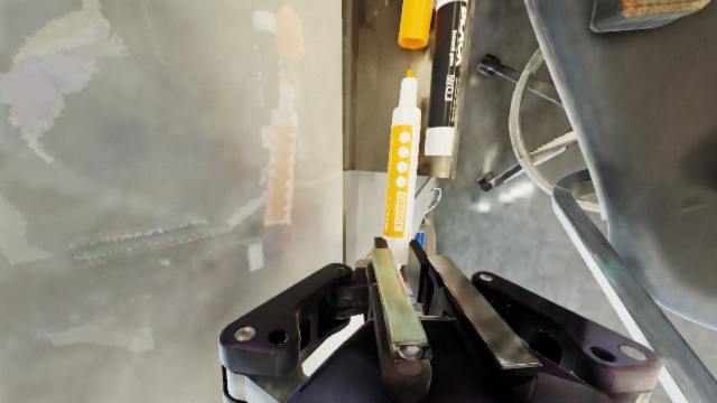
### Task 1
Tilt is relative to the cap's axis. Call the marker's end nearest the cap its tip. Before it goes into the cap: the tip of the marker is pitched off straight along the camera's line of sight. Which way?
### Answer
Away from the lens
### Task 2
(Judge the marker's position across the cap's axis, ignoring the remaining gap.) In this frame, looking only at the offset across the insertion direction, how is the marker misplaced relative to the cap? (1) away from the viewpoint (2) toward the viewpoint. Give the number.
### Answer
2
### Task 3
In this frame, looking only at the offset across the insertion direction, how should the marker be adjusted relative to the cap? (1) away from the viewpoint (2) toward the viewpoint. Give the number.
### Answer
1
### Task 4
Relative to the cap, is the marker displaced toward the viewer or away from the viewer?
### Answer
Toward the viewer
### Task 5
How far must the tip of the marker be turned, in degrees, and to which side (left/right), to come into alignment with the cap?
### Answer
3.0 degrees, right
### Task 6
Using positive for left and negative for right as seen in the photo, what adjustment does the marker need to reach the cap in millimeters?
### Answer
+1.1 mm
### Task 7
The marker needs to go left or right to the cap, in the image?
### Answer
Left
